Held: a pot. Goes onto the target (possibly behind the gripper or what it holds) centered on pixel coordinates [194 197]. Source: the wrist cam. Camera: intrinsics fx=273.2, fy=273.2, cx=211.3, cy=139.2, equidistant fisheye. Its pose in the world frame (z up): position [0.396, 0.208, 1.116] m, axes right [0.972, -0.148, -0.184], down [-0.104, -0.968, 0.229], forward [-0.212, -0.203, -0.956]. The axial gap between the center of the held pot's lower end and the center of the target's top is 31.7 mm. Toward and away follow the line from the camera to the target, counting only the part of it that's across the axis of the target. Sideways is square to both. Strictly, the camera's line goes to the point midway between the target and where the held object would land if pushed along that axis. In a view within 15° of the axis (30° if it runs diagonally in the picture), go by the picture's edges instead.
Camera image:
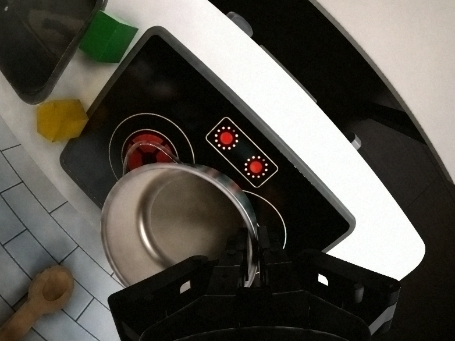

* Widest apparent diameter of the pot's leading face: 112 px
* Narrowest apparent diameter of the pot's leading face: 99 px
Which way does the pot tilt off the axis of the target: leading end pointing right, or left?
Right
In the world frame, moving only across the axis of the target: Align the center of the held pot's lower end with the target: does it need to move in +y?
Yes
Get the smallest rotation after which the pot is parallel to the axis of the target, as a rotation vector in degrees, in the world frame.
[12, 3, 0]
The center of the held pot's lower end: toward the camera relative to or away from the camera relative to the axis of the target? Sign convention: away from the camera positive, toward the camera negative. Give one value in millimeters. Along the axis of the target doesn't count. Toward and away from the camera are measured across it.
6.8
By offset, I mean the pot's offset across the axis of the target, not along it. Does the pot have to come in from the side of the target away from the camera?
Yes
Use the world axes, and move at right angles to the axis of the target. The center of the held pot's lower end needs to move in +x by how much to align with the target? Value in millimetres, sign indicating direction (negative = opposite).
-5.7
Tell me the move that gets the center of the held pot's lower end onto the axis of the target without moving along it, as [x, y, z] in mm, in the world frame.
[-5.7, 12.0, 0.0]
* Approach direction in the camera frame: [0.18, -0.23, 0.96]
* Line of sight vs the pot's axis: 26.9°
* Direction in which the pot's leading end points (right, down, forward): [0.26, -0.03, 0.97]
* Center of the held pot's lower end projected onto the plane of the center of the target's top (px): (202, 208)
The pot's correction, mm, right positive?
-11.5 mm
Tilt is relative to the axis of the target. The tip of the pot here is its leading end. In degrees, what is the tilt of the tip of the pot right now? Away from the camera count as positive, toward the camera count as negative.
+8.5°
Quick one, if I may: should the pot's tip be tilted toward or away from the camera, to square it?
Toward
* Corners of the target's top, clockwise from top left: (154, 31), (352, 227), (226, 311), (61, 162)
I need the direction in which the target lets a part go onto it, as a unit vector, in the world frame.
[0.00, 0.00, -1.00]
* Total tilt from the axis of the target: 12.5°
